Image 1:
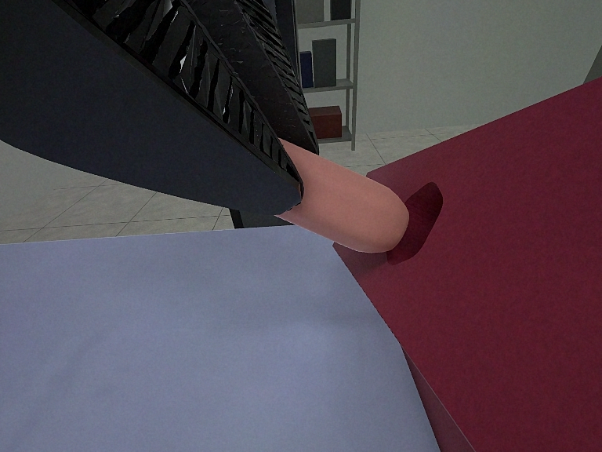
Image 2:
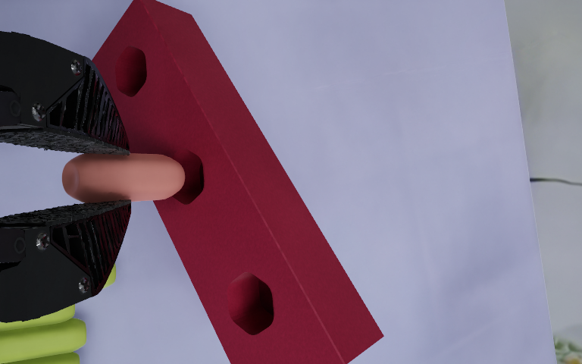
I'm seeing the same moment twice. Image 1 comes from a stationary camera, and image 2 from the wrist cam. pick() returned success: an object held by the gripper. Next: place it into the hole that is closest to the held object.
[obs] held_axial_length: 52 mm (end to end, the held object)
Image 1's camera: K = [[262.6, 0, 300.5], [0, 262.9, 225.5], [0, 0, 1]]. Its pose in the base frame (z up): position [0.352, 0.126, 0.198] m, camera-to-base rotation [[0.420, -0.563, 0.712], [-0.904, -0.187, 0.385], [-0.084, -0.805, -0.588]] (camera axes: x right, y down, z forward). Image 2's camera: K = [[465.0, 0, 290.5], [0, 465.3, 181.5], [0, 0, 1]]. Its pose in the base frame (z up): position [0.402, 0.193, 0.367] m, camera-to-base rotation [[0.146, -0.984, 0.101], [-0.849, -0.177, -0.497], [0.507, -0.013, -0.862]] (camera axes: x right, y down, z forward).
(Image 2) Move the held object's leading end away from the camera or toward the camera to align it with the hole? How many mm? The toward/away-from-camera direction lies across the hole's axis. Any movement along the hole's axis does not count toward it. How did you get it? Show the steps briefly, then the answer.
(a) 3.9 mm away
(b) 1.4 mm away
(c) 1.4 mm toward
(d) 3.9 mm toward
Image 2: leading end at (175, 176), hole at (184, 176)
Image 1: leading end at (396, 230), hole at (410, 223)
Let g be the gap along the axis, d the offset away from image 2's camera, and s the offset downward in image 2
s ≈ 0.1 mm
In image 2 it looks 4.0 mm out along the axis: 0.72 g + 0.69 d = 4.0
In image 1 it looks 3.4 mm across the axis (down is positive): 0.86 d + 0.5 s = 3.4
Solving: g = 1.8 mm, d = 3.9 mm
Answer: d

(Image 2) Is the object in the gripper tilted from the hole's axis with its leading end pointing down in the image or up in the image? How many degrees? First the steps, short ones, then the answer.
Leading end at (175, 176)
50 mm back along its center line: (76, 178)
If it were straight, that would be at (77, 176)
The difference has a component of 1.5 px down in the image
At about 2.6 px/mm, that's 1.5 / 2.6 = 0.6 mm
Its tail end leans asin(0.6 / 50) = 1° that way, so its leading end points up in the image
Answer: Up, 1 degree

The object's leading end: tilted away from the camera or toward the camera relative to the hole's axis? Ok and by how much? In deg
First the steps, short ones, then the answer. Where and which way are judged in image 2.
If it were straight, the object would be seen about 47° from end-on
It's seen about 48° from end-on
Its tail end leans 48 - 47 = 1° away from the camera, so its leading end points toward the camera
Answer: Toward, 1 degree

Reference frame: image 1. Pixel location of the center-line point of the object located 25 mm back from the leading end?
(319, 196)

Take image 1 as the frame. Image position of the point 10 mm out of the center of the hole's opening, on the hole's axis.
(379, 209)

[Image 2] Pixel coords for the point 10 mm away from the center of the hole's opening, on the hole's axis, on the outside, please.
(168, 176)

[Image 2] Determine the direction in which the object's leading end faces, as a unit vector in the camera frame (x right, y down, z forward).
[0.57, -0.02, 0.82]

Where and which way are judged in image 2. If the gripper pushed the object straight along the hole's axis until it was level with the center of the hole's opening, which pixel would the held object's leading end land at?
(178, 176)

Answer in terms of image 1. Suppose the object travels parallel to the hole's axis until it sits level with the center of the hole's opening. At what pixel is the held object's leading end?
(402, 233)

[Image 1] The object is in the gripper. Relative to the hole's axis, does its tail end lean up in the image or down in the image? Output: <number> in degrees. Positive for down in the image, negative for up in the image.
1

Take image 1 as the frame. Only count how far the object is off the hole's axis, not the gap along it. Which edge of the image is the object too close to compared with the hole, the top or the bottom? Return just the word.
bottom
